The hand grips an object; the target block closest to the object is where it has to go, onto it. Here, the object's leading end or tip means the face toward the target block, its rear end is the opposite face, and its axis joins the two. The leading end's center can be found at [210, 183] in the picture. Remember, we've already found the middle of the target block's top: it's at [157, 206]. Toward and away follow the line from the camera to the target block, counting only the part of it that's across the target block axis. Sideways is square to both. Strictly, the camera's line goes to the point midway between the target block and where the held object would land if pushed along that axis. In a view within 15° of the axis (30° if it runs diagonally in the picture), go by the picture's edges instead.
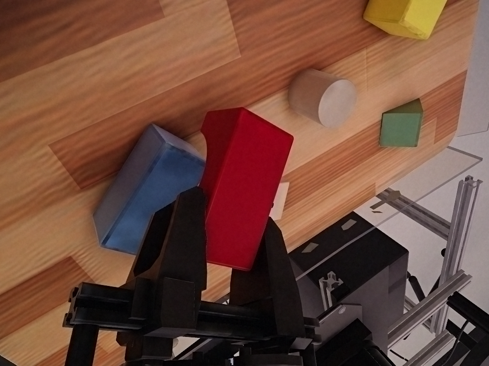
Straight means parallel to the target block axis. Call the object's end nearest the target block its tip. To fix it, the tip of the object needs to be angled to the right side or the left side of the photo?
It needs to be angled to the right side.

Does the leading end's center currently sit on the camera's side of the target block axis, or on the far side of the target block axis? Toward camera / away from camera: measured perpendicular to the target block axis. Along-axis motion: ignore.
camera's side

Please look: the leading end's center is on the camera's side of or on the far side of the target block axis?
camera's side

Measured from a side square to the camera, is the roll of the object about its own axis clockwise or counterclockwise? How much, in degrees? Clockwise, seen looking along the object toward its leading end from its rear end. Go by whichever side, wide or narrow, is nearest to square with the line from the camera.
6° clockwise

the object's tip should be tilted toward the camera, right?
yes

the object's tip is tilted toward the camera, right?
no

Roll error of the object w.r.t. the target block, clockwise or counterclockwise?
counterclockwise

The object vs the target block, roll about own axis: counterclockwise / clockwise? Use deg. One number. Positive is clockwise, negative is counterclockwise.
-5

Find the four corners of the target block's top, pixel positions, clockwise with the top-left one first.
[165, 142], [212, 166], [149, 260], [98, 248]

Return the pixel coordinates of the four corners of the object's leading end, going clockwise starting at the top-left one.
[205, 110], [254, 136], [215, 251], [160, 238]

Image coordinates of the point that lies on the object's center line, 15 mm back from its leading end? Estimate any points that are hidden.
[227, 187]

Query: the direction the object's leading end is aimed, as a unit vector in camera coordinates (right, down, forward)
[-0.57, -0.11, 0.81]

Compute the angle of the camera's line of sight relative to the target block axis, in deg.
35

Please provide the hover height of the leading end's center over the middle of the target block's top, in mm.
12

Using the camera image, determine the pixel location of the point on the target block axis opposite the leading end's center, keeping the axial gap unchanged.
[164, 220]

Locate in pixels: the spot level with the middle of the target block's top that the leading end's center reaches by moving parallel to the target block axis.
[200, 172]

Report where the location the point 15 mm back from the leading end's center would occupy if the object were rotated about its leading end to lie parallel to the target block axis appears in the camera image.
[224, 199]
